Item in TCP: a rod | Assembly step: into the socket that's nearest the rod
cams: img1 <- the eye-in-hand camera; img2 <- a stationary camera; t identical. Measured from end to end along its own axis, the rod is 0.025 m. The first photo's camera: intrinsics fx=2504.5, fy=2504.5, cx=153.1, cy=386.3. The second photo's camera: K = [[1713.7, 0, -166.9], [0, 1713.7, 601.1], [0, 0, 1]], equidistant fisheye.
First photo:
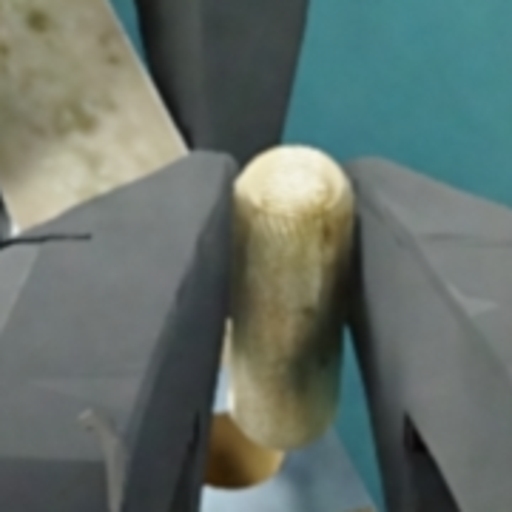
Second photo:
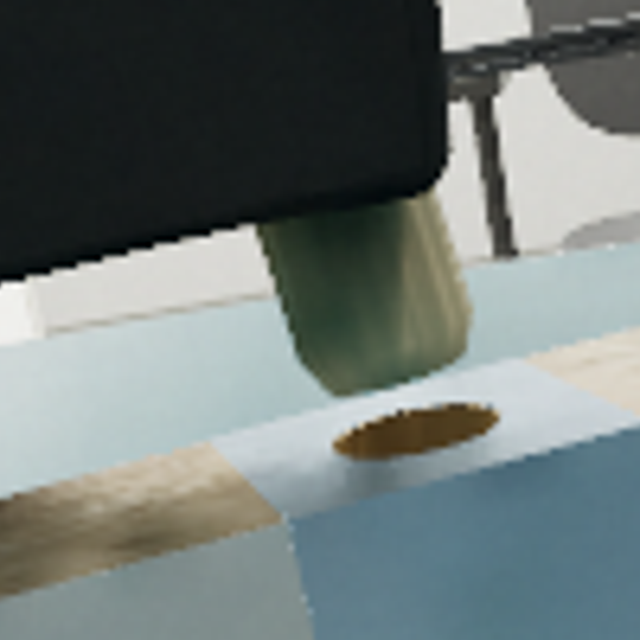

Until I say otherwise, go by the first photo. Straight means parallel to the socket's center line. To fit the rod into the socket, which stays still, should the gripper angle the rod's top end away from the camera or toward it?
Angle the top end 6 degrees away from the camera.
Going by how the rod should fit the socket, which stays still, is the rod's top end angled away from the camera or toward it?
The top end is angled 6 degrees toward the camera.
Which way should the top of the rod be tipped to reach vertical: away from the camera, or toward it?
away
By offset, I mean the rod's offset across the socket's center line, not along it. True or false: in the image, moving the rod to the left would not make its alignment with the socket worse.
True
